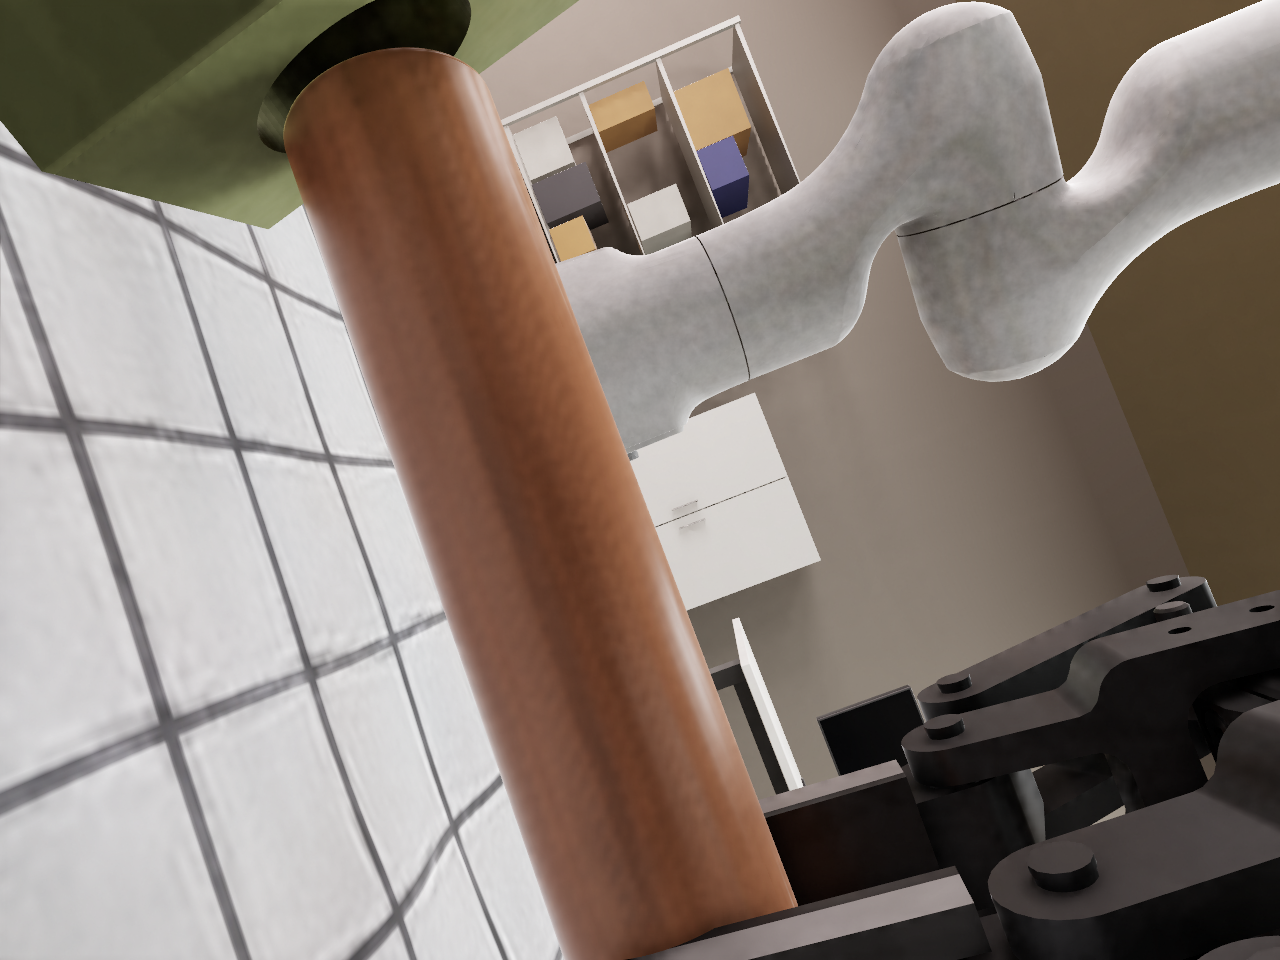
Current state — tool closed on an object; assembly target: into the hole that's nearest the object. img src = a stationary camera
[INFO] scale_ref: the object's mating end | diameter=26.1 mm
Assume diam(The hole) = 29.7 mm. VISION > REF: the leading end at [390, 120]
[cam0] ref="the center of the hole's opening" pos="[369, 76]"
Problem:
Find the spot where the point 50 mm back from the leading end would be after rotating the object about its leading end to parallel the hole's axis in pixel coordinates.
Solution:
[616, 445]
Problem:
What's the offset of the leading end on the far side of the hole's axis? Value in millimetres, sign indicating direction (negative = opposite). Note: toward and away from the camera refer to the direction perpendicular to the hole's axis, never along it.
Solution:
3.1
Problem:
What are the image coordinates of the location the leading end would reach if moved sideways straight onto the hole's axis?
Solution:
[391, 108]
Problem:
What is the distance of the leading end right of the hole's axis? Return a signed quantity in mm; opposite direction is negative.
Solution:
-1.0
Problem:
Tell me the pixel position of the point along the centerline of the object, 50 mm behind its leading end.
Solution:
[525, 493]
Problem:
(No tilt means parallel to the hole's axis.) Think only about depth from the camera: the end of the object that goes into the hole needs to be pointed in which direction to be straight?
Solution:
Toward the camera
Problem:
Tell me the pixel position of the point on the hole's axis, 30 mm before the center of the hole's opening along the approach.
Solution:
[517, 290]
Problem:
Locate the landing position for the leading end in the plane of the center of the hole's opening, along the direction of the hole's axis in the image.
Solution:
[368, 89]
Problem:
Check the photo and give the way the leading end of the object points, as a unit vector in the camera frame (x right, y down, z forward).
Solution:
[-0.35, -0.93, 0.10]
